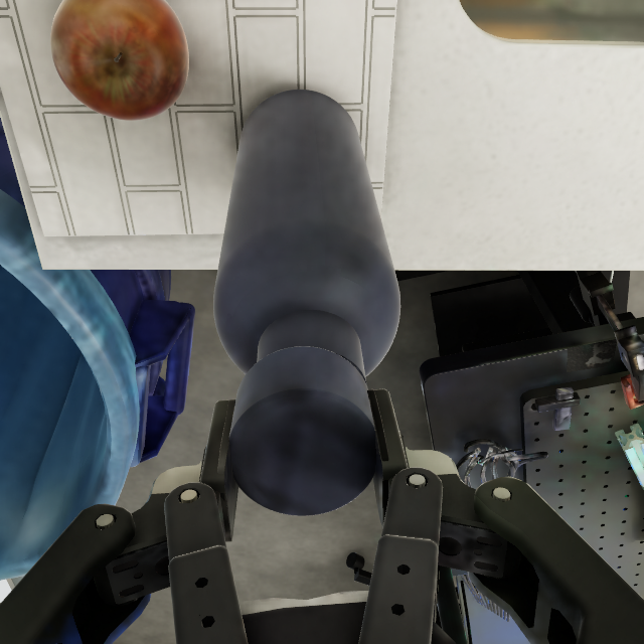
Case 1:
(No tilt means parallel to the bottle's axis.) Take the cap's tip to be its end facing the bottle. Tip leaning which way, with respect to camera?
Away from the camera.
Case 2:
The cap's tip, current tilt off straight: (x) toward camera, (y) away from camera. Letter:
y
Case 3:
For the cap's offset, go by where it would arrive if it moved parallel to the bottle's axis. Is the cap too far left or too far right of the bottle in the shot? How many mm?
Left, 2.8 mm
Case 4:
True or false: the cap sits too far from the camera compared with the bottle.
False
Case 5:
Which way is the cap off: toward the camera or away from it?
Toward the camera, 0.9 mm.
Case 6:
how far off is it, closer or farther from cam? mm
closer, 0.9 mm
